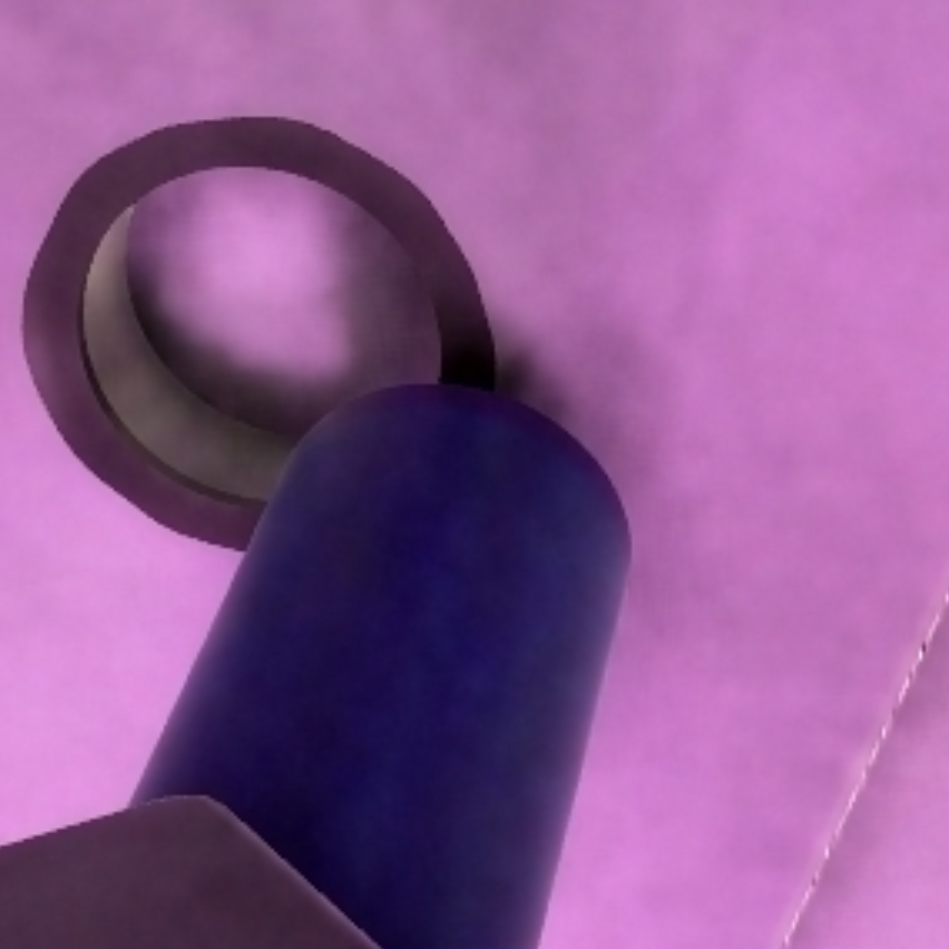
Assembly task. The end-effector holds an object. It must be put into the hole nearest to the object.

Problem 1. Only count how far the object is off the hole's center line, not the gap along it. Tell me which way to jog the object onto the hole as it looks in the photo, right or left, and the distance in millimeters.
Left, 12 millimeters
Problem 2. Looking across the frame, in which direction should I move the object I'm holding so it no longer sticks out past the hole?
To the left.
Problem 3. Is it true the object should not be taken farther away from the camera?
Yes
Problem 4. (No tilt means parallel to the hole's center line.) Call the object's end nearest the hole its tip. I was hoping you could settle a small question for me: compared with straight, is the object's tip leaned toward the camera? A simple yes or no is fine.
Yes
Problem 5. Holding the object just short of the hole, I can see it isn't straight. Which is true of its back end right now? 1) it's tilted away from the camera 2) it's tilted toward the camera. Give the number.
1
